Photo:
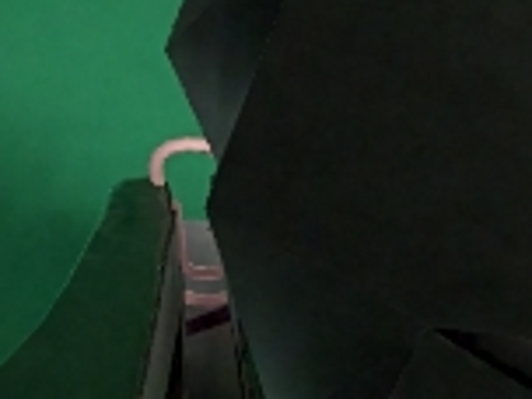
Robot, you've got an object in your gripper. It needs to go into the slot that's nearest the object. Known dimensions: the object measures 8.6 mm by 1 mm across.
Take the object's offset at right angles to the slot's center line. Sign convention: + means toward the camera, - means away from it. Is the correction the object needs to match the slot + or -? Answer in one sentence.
The correction is +.
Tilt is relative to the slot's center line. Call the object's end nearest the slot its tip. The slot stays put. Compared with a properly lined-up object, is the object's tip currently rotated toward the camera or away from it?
The tip is rotated 15.5° away from the camera.
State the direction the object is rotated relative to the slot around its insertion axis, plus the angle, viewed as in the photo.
clockwise, 13.6°
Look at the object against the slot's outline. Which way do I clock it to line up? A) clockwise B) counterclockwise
B
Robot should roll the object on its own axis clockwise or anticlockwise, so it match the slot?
anticlockwise
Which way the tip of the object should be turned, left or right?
It should be turned to the right.
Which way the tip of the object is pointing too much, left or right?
It points too much to the left.
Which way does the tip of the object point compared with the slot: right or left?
Left
